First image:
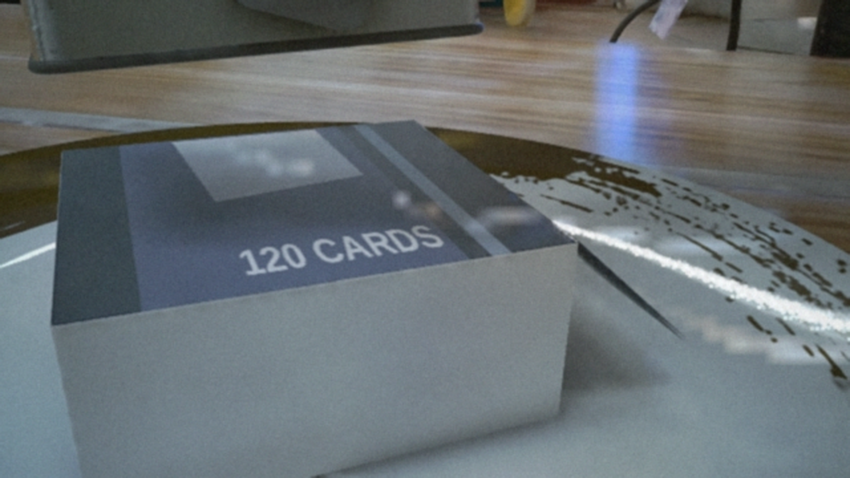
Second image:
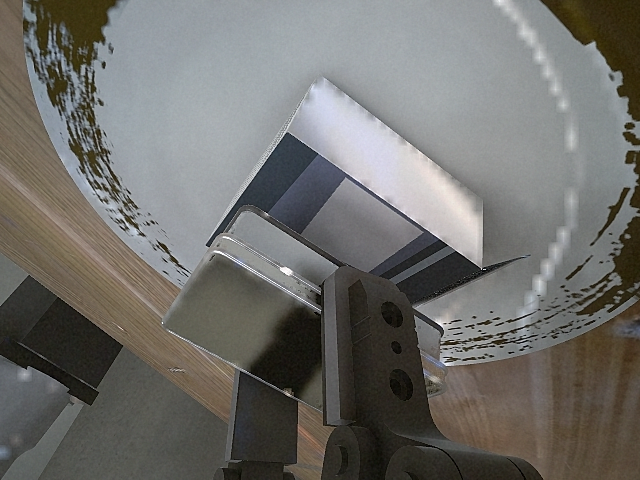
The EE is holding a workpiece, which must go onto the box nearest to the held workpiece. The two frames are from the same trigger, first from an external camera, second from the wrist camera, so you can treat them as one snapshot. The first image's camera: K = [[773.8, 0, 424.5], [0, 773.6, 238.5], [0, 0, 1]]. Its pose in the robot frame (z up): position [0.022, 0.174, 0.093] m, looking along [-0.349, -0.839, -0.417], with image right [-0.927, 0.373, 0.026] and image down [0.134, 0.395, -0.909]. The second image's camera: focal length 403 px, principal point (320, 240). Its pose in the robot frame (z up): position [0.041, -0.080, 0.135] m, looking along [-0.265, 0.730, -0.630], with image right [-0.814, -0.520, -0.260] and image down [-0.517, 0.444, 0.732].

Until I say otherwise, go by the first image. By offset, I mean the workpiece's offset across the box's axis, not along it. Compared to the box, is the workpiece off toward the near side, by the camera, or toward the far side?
Toward the far side, 7 mm.
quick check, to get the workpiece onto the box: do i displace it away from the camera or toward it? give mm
toward the camera, 7 mm
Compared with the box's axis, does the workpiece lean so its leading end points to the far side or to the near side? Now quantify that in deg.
Near side, 4°
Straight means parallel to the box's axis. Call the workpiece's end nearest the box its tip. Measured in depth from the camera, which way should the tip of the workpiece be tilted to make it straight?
Away from the camera
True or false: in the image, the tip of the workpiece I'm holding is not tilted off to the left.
True
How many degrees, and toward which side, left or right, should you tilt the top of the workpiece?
3 degrees, right
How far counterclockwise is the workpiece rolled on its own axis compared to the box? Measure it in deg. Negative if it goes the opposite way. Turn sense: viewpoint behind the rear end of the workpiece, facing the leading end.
2
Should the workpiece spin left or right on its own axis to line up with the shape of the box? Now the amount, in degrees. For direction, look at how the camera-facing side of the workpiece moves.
Left, 2°
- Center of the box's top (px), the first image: (291, 189)
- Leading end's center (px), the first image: (252, 38)
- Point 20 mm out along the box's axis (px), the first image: (286, 86)
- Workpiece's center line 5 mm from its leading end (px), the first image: (249, 10)
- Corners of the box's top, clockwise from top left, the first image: (59, 149), (418, 118), (588, 241), (46, 327)
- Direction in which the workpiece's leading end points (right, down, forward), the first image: [0.04, 0.93, 0.37]
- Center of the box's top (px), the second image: (329, 257)
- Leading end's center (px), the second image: (311, 303)
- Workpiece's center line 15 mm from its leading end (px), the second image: (298, 342)
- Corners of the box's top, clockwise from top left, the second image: (286, 129), (486, 271), (355, 333), (203, 245)
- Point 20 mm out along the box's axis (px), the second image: (315, 299)
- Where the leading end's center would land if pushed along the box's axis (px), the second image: (331, 242)
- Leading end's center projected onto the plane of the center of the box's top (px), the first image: (261, 178)
